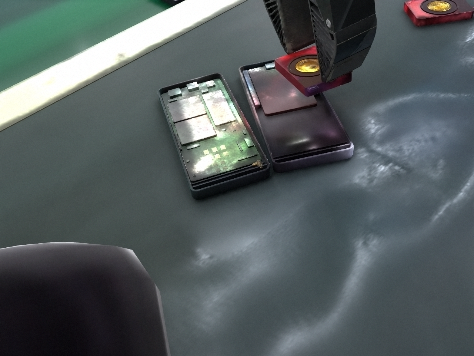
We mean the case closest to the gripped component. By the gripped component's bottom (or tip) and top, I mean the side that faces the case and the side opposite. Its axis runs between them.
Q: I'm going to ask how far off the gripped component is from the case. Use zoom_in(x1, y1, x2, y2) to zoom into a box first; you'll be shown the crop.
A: zoom_in(214, 0, 474, 260)
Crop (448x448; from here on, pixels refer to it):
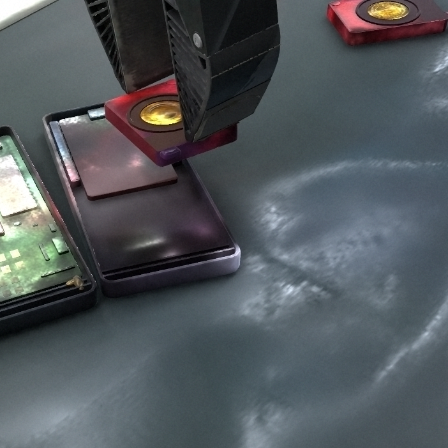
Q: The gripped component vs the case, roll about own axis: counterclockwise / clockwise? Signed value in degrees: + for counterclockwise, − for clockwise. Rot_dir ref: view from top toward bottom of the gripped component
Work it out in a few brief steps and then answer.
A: Across its bottom, its midline runs from [130, 142] to [206, 115]
Matched to the case, that would run from [127, 138] to [210, 119]
So it's rolled about 12° counterclockwise
So: 12
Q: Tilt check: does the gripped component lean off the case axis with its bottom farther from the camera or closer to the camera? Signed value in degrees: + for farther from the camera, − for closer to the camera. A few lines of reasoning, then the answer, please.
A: If it were straight, the gripped component would be seen about 56° from end-on
It's seen about 61° from end-on
Its top leans 61 - 56 = 5° farther from the camera, so its bottom points closer to the camera
So: -5
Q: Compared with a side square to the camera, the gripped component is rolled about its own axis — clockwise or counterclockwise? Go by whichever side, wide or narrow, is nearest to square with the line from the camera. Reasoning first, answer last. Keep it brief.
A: Across its bottom, its midline runs from [130, 142] to [206, 115]
Square to the camera, that would run from [125, 132] to [212, 124]
So it's rolled about 27° counterclockwise
So: Counterclockwise
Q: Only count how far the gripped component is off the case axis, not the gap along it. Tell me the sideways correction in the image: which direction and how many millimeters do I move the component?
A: Left, 15.2 mm
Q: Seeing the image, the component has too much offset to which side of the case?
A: The right
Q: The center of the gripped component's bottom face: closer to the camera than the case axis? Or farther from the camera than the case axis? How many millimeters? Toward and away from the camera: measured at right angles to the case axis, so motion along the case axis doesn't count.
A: Farther, 7.4 mm
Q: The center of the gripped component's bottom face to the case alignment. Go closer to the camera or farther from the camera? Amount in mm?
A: Closer, 7.4 mm
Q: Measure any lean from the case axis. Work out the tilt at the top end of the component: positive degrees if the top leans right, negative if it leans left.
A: -3°
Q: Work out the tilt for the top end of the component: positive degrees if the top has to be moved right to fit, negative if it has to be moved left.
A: +3°
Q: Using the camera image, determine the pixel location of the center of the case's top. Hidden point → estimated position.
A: [130, 176]
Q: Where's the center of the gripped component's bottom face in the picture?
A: [168, 128]
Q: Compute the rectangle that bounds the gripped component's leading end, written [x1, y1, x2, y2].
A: [103, 92, 240, 169]
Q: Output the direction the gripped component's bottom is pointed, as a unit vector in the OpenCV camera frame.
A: [0.15, 0.75, 0.64]
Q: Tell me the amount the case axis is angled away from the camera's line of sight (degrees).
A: 53°
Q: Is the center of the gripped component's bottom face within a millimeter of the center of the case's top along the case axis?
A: No
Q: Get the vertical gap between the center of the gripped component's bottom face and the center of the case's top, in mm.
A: 16.2 mm
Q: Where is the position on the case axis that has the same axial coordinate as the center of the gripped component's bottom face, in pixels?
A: [128, 141]
